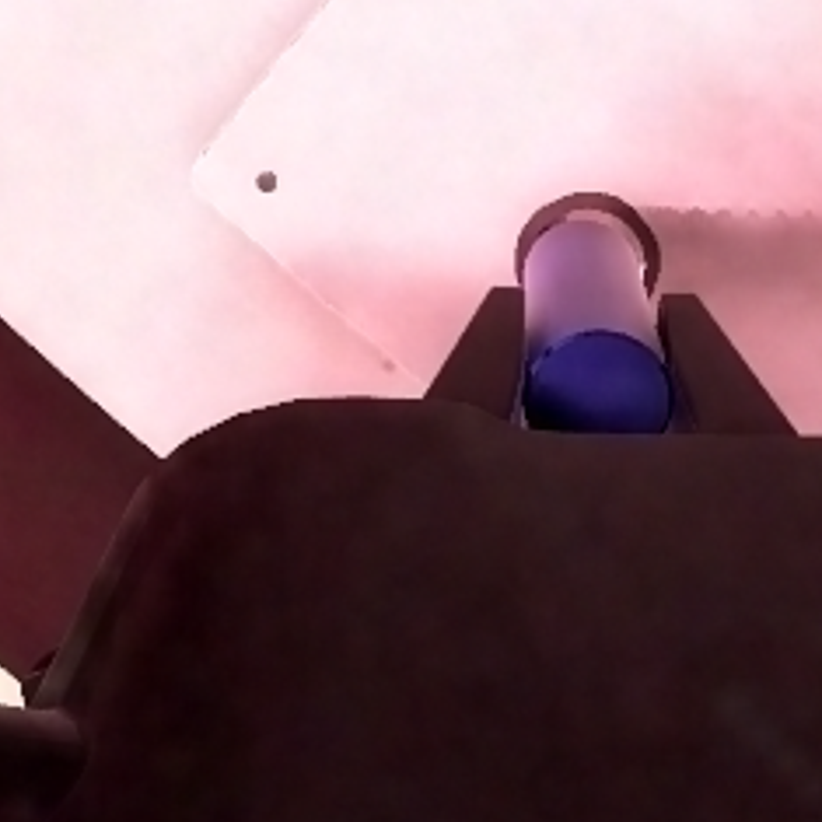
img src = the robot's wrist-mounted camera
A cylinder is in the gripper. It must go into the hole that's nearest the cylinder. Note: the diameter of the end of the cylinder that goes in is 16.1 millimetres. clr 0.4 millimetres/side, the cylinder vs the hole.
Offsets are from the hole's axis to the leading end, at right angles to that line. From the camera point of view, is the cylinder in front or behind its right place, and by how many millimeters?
In front, 2.6 mm

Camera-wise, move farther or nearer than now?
Farther

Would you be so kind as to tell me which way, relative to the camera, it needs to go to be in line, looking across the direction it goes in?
Away from the camera

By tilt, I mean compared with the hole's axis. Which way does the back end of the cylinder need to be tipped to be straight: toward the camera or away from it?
The back end needs to be tipped away from the camera.

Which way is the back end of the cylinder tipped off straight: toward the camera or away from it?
The back end is tipped toward the camera.

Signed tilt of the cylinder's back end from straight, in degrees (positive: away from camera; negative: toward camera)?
-5°

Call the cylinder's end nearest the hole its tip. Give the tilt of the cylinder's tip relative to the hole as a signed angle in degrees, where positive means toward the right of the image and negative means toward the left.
-5°
